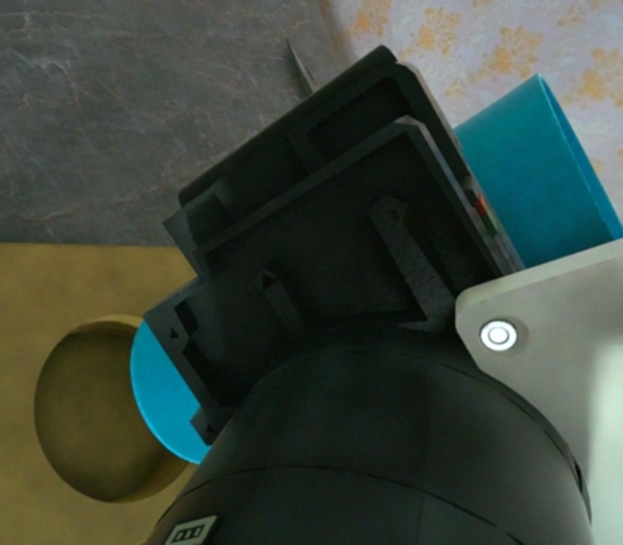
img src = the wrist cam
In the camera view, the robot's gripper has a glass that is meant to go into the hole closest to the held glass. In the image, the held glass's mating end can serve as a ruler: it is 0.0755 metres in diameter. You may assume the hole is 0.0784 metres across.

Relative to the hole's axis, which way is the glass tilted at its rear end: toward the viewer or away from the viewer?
Away
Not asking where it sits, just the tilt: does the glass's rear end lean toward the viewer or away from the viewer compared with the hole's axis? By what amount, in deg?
Away, 5.2°
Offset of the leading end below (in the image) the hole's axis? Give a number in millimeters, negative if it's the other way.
-0.6
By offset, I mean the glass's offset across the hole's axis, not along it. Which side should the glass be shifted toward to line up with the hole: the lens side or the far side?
the lens side
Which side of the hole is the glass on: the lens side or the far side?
the far side
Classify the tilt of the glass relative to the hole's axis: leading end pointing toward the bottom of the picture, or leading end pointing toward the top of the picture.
Down
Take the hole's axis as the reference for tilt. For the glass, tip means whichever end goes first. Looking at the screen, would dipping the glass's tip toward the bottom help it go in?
No
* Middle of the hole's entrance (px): (129, 402)
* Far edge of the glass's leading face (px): (256, 357)
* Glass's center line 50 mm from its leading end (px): (287, 342)
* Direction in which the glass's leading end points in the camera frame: [-0.74, 0.37, 0.56]
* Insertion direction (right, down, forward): [-0.70, 0.34, 0.63]
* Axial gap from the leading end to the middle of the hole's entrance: 18.2 mm
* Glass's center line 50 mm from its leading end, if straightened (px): (281, 348)
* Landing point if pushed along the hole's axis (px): (180, 383)
